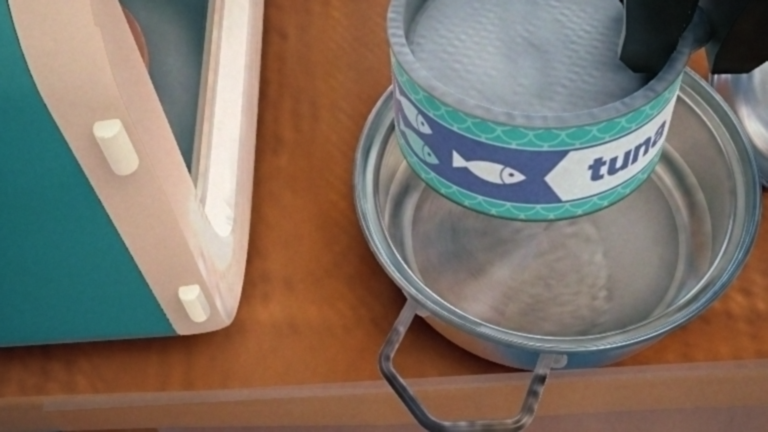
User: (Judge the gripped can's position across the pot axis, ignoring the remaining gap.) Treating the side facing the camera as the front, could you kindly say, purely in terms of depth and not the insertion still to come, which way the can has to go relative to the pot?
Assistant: Toward the front

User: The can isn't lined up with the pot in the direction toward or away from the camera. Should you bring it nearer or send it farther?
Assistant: Nearer

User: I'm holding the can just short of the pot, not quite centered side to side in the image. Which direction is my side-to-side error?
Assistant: Leftward.

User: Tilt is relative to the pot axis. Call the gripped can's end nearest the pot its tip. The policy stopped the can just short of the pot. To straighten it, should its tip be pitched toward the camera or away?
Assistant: Its tip should be pitched away from the camera.

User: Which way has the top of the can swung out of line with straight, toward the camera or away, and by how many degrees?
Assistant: Away from the camera, 5.5°

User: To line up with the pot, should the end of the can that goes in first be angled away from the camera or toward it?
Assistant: away
